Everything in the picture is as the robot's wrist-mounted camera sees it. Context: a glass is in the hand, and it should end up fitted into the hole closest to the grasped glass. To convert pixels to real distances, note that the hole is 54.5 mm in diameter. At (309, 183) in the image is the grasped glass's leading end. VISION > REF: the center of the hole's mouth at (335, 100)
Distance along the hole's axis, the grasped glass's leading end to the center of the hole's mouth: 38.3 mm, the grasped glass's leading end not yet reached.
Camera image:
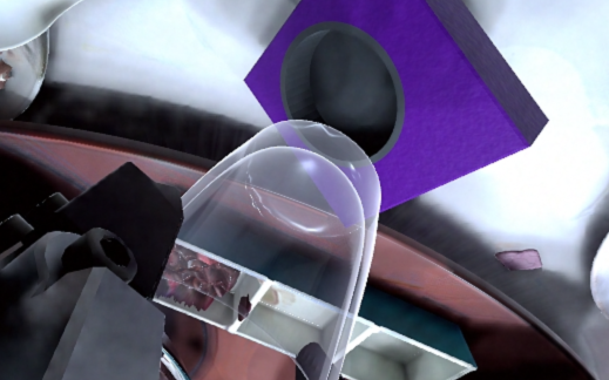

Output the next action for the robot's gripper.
Tilt the glass's back end 14° up in the image and 14° away from the camera, pivoting on its leading end. Move the glass 21.6 mm up in the image and 3.3 mm away from the camera. Then push it straight in.

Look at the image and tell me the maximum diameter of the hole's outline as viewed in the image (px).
136 px

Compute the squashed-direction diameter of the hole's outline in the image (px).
106 px

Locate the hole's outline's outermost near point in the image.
(385, 64)

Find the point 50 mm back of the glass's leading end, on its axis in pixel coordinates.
(242, 295)

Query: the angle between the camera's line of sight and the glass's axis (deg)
40°

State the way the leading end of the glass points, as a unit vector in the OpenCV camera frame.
[0.38, -0.53, 0.76]

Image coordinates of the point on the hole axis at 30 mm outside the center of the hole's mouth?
(287, 125)

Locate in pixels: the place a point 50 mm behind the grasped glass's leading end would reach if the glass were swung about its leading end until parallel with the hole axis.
(191, 267)

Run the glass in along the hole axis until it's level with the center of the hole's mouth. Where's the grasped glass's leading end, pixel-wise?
(368, 142)

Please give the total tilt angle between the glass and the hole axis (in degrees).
19°
